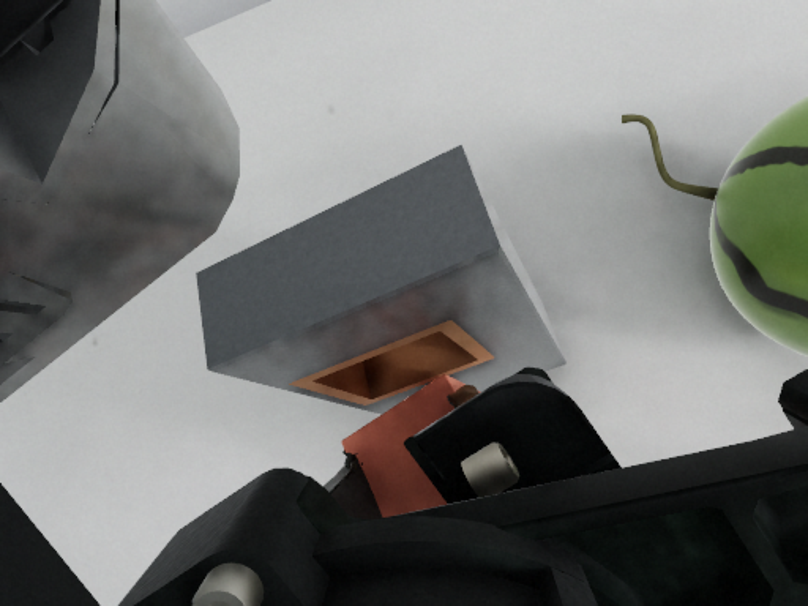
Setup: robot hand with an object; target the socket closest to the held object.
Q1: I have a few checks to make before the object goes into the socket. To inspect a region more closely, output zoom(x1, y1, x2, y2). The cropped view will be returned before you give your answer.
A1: zoom(240, 200, 570, 530)
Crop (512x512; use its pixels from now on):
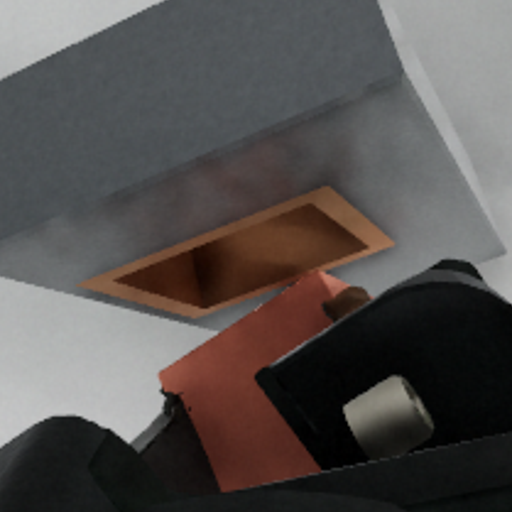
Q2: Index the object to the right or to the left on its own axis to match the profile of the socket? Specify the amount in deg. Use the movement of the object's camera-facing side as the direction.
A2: 2° right
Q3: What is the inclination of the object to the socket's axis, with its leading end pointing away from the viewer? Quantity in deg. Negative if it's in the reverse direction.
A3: 5
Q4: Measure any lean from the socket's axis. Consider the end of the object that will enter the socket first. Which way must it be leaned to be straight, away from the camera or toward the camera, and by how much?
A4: Toward the camera, 5°
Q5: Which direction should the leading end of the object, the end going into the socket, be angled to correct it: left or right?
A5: right
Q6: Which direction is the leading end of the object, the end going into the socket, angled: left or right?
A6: left
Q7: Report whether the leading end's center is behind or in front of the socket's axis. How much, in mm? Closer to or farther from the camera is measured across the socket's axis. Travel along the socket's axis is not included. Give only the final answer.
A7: 14.3 mm behind
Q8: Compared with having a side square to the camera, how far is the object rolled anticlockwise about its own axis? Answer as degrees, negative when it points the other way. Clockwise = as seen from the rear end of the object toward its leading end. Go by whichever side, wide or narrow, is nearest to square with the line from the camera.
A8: 17
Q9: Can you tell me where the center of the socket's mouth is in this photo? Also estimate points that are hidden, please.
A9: (250, 263)
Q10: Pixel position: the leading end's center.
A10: (272, 331)
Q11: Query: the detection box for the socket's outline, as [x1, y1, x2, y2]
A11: [110, 201, 370, 309]
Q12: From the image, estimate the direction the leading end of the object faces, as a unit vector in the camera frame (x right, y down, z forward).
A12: [-0.44, -0.78, 0.45]
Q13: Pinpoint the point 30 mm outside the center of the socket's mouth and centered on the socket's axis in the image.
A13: (296, 433)
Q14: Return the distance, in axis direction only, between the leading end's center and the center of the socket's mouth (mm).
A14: 9.9
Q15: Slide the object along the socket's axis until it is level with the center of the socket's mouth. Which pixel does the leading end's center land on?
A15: (259, 282)
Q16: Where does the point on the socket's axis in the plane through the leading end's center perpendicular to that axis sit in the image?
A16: (264, 316)
